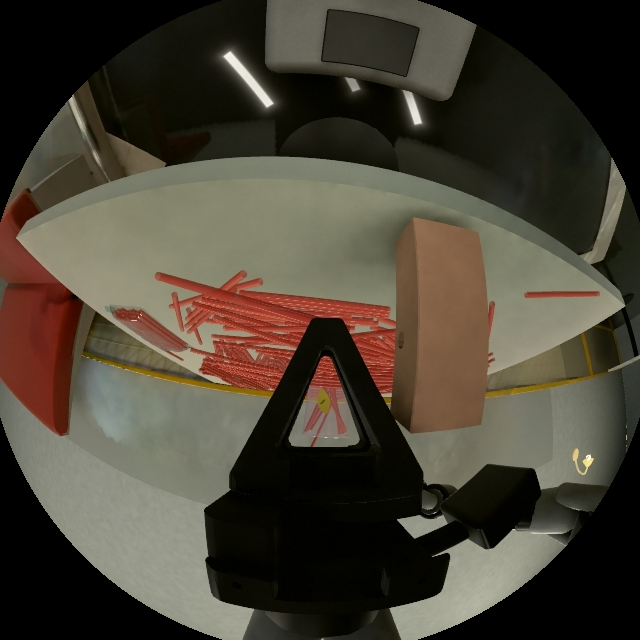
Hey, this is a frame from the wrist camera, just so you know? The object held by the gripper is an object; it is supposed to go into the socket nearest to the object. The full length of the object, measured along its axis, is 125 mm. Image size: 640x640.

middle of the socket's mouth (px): (400, 340)
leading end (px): (349, 331)
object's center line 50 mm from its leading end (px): (253, 303)
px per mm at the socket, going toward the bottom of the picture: 2.1
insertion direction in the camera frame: [1.00, 0.06, 0.00]
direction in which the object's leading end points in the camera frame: [0.96, 0.27, -0.11]
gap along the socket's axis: 2.55 cm
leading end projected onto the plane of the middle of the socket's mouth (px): (400, 334)
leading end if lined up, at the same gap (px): (349, 337)
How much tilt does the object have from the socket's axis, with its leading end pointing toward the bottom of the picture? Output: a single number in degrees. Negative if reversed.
+12
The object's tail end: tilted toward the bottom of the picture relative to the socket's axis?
no
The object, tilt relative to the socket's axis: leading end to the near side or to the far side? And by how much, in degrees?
near side, 5°
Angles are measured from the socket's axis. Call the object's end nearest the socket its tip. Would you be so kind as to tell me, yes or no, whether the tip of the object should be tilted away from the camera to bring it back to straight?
Yes
